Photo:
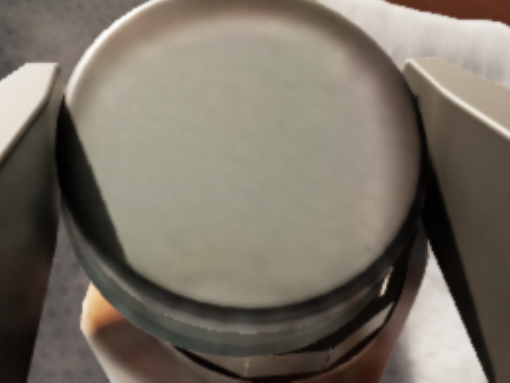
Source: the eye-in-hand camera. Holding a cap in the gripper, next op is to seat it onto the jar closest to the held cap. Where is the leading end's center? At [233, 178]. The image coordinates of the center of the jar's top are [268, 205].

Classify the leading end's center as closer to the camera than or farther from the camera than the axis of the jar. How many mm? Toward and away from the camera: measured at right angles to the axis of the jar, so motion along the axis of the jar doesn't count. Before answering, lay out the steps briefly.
Leading end at [233, 178], jar at [268, 205]
Gap along the axis ≈ 2.0 mm
Pushed straight on, it lands at [233, 185]
Its miss has a component of 16.3 px farther from the camera
Scale that way ≈ 7.59 px/mm
Offset = 16.3 / 7.59 = 2.1 mm
Answer: Farther, 2.1 mm
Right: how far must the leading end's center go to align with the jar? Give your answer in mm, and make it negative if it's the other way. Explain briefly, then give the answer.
Leading end at [233, 178], jar at [268, 205]
Gap along the axis ≈ 2.0 mm
Pushed straight on, it lands at [233, 185]
Its miss has a component of 36.7 px left
Scale that way ≈ 8.15 px/mm
Offset = 36.7 / 8.15 = 4.5 mm
Answer: +4.5
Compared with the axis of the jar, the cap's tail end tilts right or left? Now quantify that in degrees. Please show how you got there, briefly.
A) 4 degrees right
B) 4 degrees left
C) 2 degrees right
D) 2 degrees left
Leading end at [233, 178]
10 mm back along its center line: [241, 141]
If it were straight, that would be at [235, 140]
The difference has a component of 5.9 px right
At about 8.86 px/mm, that's 5.9 / 8.86 = 0.7 mm
Its tail end leans asin(0.7 / 10) = 4° that way, so its leading end points left
Answer: A
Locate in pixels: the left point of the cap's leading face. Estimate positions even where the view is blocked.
[62, 156]
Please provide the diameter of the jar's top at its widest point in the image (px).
295 px
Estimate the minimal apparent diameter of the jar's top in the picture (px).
274 px
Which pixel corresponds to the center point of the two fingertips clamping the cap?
[216, 103]
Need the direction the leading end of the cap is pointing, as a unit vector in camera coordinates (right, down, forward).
[-0.05, 0.57, 0.82]
